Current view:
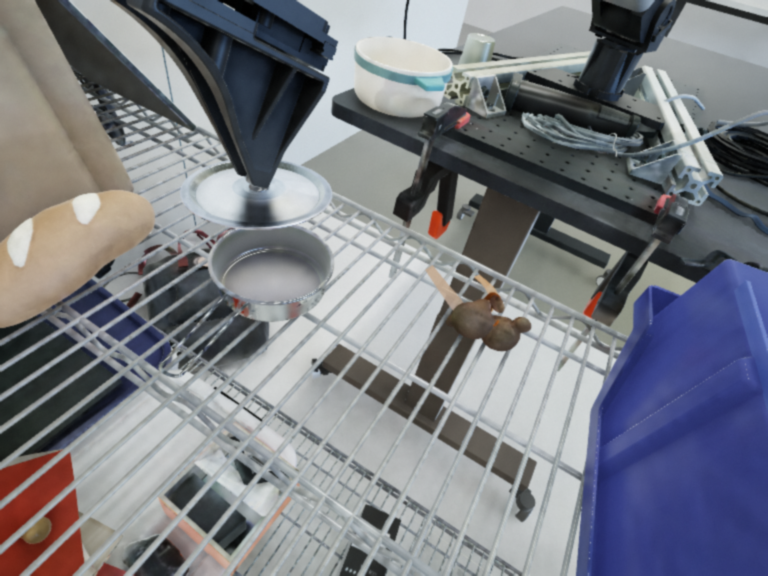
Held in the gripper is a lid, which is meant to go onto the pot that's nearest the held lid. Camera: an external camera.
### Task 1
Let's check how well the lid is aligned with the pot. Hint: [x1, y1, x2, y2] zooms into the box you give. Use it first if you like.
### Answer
[160, 90, 450, 380]
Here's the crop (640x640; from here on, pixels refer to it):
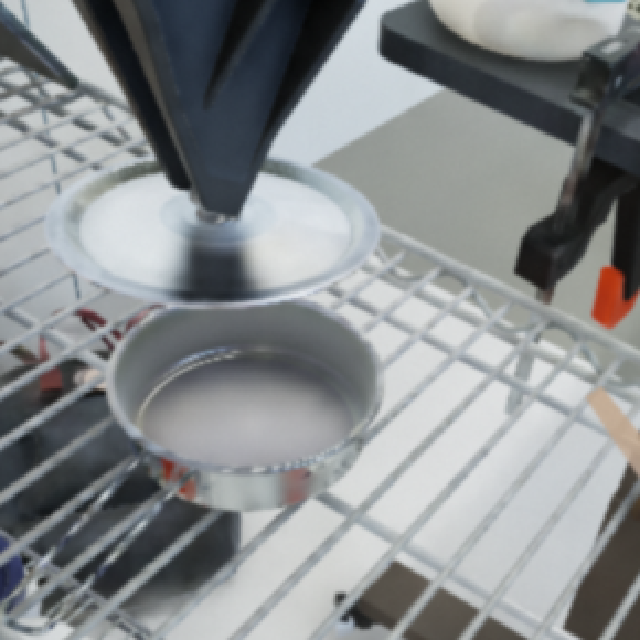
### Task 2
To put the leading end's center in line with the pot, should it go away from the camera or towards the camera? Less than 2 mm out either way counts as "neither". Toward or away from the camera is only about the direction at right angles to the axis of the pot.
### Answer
away
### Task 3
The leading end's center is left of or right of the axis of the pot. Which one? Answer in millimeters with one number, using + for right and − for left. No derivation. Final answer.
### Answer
-8.0
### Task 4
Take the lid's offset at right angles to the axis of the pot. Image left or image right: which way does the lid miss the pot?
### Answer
Image left
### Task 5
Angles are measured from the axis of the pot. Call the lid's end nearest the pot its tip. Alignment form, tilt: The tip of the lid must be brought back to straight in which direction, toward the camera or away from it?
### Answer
The tip must be brought back 6° away from the camera.
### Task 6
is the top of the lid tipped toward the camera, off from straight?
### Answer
no
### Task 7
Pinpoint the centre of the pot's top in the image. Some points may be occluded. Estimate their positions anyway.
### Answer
(250, 371)
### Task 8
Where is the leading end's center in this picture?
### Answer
(219, 228)
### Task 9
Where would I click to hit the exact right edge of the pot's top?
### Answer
(385, 368)
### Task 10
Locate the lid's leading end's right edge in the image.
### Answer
(356, 229)
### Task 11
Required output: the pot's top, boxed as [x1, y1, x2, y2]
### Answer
[105, 288, 384, 471]
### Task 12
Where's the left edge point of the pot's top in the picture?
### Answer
(104, 373)
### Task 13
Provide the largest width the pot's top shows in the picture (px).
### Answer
279
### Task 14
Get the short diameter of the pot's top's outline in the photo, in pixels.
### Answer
183
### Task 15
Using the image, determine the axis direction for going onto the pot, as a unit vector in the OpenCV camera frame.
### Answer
[-0.16, 0.69, 0.70]
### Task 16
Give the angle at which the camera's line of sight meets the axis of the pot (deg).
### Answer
48
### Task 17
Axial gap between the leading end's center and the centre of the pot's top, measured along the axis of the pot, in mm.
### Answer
63.2 mm
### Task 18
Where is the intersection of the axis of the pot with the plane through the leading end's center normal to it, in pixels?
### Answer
(246, 223)
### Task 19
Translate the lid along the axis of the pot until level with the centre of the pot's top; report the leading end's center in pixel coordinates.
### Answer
(227, 377)
